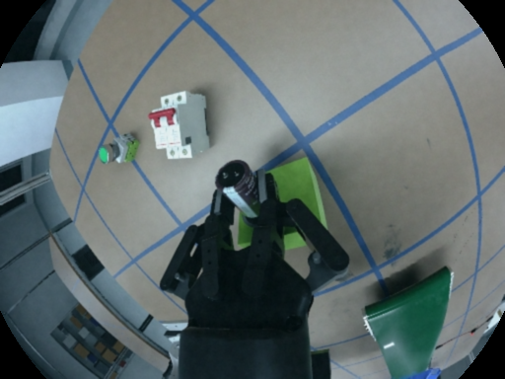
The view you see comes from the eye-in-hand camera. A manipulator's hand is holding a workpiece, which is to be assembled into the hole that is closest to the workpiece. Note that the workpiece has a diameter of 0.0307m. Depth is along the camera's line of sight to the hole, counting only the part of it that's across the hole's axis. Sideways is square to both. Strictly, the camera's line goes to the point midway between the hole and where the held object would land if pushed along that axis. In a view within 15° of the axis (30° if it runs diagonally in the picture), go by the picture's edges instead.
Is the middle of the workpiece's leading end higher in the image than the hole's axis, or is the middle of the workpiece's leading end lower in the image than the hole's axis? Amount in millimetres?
Lower, 0.3 mm

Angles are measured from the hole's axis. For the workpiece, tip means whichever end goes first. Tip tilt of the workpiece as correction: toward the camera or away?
As correction, the tip should be tilted 8° toward the camera.
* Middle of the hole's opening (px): [259, 208]
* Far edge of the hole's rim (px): [250, 199]
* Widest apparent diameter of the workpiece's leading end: 31 px
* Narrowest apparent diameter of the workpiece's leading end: 25 px
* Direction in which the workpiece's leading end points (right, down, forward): [0.37, 0.51, 0.78]
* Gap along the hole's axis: 9.9 mm
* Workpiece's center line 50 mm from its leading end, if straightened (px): [223, 173]
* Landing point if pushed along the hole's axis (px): [259, 208]
